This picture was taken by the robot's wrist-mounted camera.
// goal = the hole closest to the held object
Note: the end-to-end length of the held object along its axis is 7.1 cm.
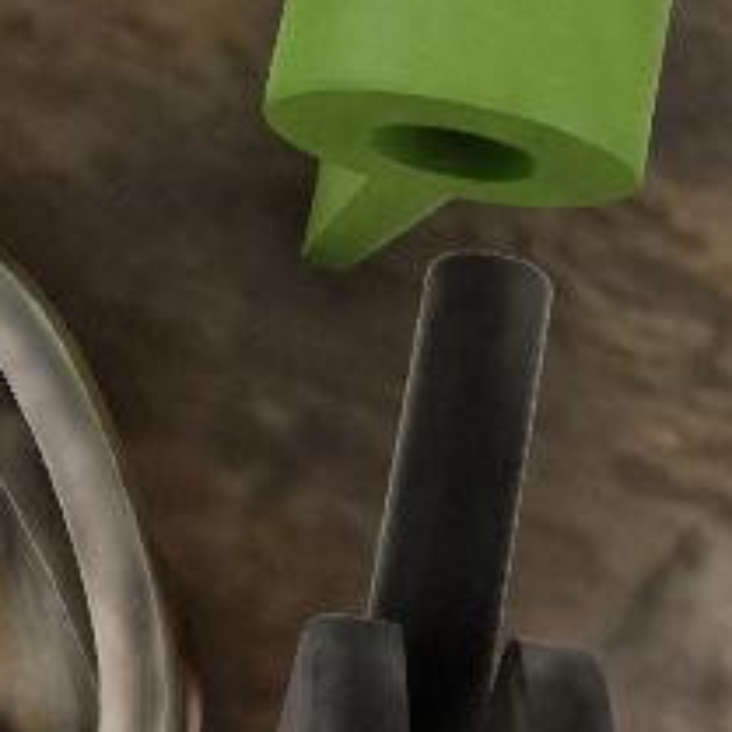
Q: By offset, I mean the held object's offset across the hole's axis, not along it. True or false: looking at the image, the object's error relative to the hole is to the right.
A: True
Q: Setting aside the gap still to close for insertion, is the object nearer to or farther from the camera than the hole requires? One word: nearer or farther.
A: nearer
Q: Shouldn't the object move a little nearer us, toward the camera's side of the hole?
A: No
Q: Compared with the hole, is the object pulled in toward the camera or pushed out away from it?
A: Pulled in
